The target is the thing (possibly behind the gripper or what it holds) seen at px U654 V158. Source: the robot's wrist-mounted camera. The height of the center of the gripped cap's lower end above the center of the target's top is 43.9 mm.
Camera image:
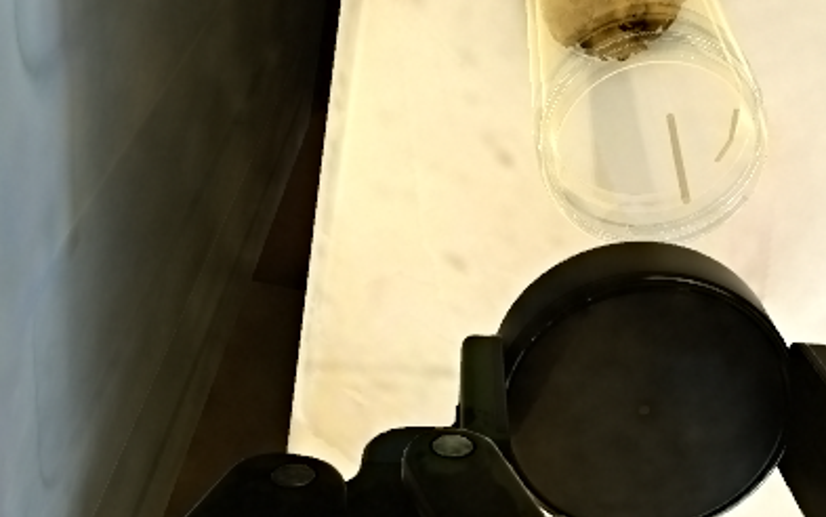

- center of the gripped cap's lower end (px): [632, 373]
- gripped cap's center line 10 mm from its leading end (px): [640, 403]
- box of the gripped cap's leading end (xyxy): [488, 240, 776, 491]
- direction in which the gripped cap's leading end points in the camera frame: [-0.01, -0.43, 0.90]
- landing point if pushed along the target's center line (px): [613, 237]
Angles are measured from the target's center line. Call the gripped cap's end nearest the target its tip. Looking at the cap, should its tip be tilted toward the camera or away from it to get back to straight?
toward
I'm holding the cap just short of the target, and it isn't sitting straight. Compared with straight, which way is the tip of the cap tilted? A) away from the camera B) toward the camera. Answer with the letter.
A
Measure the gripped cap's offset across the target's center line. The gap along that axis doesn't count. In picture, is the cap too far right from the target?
No
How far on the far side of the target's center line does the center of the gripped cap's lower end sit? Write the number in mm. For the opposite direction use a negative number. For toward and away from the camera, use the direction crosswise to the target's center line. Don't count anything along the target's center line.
16
